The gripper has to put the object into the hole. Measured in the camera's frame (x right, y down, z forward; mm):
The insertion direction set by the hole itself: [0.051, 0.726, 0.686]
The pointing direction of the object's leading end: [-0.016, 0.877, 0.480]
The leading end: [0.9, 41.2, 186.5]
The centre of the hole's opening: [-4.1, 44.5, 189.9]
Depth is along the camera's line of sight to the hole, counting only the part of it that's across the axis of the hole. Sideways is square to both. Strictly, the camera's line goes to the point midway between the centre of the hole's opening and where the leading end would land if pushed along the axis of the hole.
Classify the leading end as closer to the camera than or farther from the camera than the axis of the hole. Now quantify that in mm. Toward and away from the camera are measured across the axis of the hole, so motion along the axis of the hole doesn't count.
Closer, 0.7 mm
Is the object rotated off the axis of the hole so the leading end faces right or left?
Left
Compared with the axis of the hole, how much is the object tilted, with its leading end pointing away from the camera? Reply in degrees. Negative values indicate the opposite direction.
-14
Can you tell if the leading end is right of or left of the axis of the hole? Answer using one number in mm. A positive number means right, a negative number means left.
5.2
